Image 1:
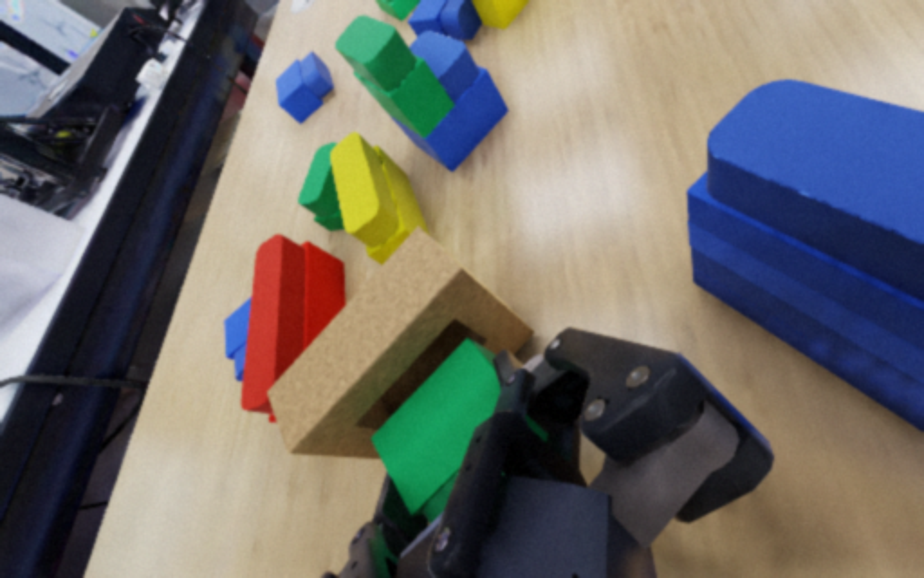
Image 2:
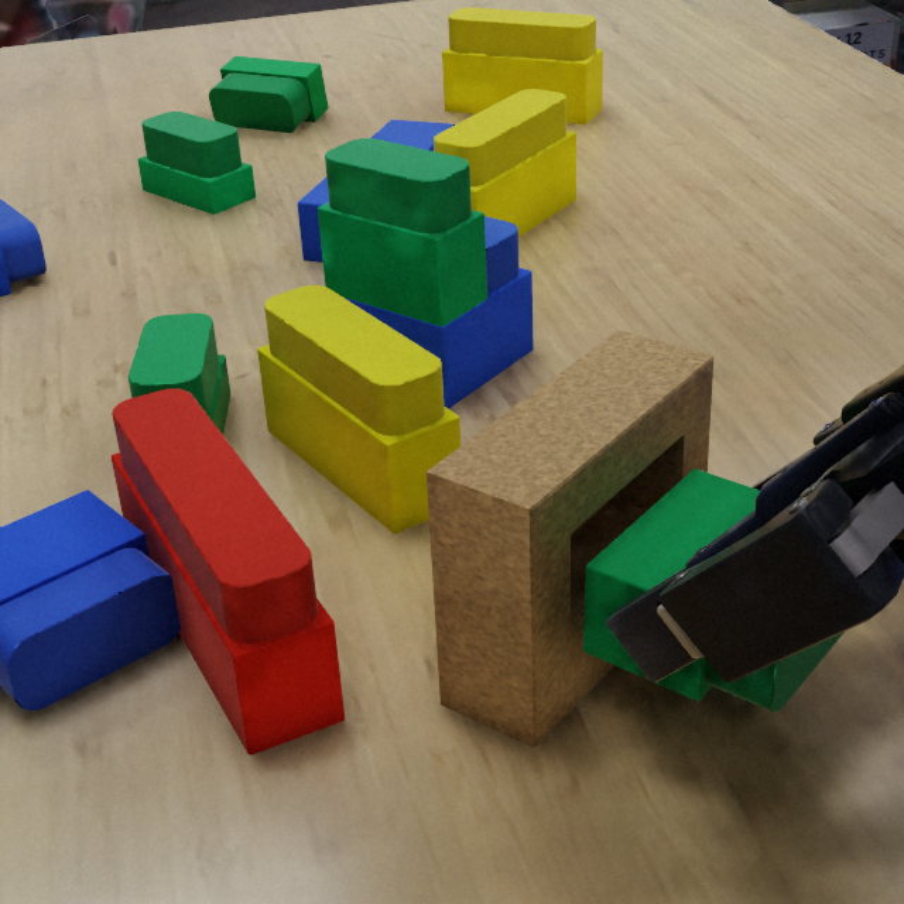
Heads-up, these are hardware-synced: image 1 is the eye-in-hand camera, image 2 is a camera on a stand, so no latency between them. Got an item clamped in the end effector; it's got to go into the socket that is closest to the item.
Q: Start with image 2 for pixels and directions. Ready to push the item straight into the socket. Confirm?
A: Not yet. Move the item 7.1 mm up in the image and 3.4 mm toward the camera. Then guide it straight in.
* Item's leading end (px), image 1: [436, 394]
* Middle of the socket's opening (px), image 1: [424, 380]
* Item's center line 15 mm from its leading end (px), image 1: [453, 418]
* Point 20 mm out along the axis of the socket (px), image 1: [447, 413]
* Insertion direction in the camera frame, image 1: [-0.55, -0.57, 0.61]
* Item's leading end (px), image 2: [640, 557]
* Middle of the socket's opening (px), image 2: [629, 527]
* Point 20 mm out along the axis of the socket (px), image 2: [688, 548]
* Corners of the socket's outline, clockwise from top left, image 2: [570, 534], [684, 433], [680, 522], [570, 627]
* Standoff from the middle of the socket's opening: 5.2 mm
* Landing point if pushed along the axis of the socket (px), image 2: [625, 551]
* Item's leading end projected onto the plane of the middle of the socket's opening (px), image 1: [431, 386]
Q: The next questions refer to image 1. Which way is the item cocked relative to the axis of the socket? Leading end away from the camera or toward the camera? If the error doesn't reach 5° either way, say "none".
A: none
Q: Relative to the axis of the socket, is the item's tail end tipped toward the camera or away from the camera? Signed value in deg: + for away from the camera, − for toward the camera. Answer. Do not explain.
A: 1
